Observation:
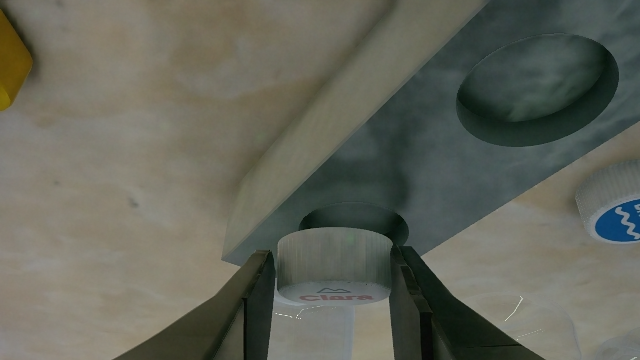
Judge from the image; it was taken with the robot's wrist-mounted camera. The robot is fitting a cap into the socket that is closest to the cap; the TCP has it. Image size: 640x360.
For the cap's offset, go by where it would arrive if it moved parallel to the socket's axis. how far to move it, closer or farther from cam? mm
farther, 5.5 mm

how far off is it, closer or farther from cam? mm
closer, 5.5 mm

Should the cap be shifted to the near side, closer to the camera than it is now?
No

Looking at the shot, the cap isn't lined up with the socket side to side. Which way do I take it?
Right

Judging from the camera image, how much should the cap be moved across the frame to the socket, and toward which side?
4.9 mm toward the right

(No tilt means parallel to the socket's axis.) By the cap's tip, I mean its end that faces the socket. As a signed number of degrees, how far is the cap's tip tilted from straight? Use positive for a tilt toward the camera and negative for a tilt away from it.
+13°

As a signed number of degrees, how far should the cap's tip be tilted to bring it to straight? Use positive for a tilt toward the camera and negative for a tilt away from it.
-13°

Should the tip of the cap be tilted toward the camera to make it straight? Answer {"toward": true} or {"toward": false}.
{"toward": false}
